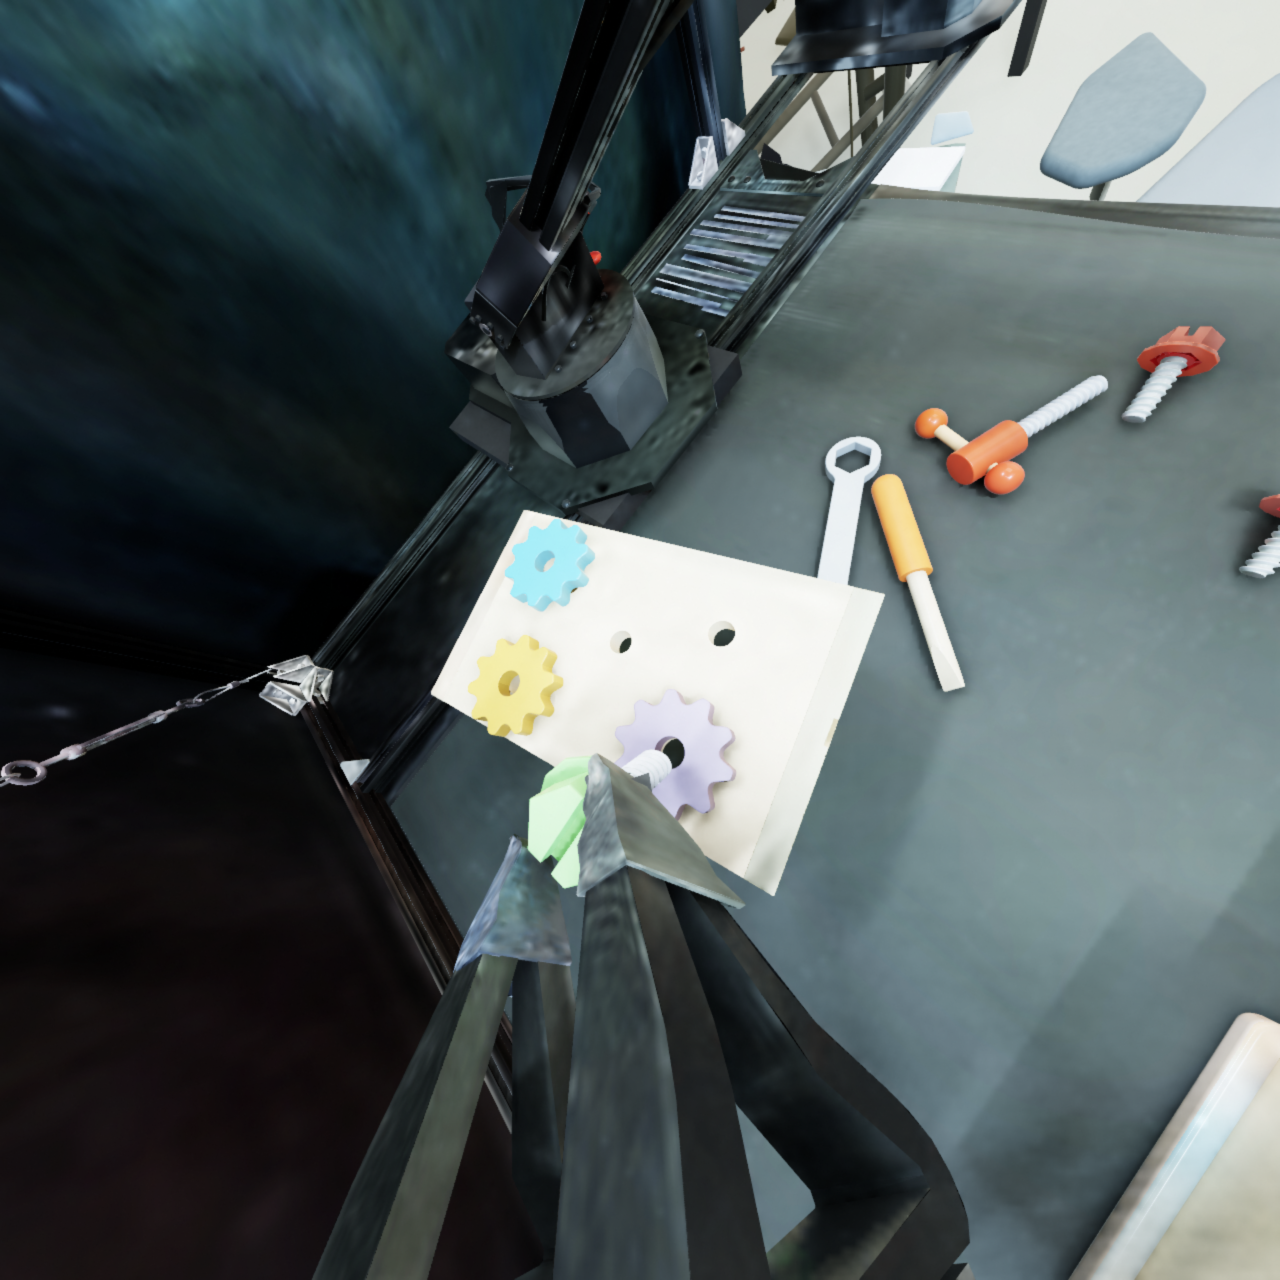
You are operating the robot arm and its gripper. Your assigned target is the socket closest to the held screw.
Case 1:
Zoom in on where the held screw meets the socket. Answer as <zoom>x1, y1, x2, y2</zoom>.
<zoom>620, 710, 720, 810</zoom>
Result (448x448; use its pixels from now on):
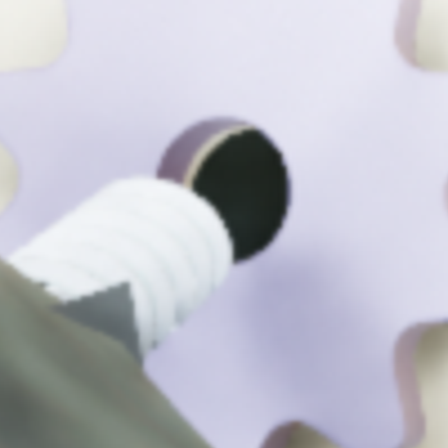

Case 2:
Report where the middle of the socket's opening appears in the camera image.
(220, 190)

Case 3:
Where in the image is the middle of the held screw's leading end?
(172, 236)

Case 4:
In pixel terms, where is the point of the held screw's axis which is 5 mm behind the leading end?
(148, 256)

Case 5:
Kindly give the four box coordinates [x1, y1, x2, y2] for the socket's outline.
[154, 117, 288, 263]

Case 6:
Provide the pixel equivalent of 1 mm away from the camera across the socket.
10.2

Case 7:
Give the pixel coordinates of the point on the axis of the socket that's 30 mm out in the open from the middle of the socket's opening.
(102, 164)

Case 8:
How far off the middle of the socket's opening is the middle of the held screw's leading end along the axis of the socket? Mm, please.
18.8 mm

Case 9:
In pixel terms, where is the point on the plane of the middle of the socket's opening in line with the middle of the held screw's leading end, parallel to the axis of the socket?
(240, 246)

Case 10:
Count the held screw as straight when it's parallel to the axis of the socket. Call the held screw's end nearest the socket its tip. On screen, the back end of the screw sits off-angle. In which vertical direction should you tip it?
Up

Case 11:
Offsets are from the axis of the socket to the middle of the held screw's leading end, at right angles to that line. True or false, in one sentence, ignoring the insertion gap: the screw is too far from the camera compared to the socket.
False, it is not too far from the camera.

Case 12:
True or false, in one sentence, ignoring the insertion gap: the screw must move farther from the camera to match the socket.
True, it must move farther from the camera.
